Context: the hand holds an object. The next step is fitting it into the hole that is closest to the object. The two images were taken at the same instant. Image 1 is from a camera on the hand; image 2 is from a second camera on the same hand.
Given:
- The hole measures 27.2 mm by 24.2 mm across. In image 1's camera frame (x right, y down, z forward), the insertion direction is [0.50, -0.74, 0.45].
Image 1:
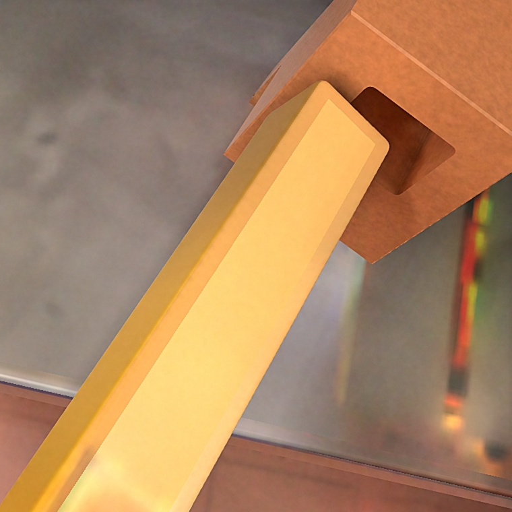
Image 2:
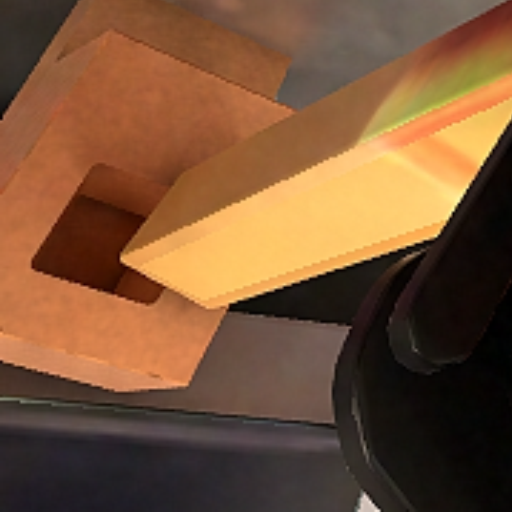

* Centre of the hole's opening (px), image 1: (384, 143)
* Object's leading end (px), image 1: (329, 126)
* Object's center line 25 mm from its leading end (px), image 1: (285, 196)
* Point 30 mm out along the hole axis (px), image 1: (340, 225)
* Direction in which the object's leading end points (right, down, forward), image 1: [0.53, -0.77, 0.37]
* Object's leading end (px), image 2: (196, 240)
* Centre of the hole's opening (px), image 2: (124, 233)
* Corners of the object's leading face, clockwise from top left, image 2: (183, 171), (271, 222), (211, 312), (113, 261)
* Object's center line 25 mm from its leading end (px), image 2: (247, 219)
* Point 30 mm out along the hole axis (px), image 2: (176, 218)
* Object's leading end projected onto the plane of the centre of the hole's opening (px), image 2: (190, 242)
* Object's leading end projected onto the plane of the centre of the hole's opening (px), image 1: (334, 117)
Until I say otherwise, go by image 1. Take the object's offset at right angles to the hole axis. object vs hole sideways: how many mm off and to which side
14.0 mm, left
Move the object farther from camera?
Yes
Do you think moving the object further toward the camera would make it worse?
Yes
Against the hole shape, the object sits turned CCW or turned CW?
CW
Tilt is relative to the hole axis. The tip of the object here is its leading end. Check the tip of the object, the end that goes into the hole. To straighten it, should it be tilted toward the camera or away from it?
Away from it
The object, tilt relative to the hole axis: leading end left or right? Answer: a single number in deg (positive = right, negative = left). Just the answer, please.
+1.4
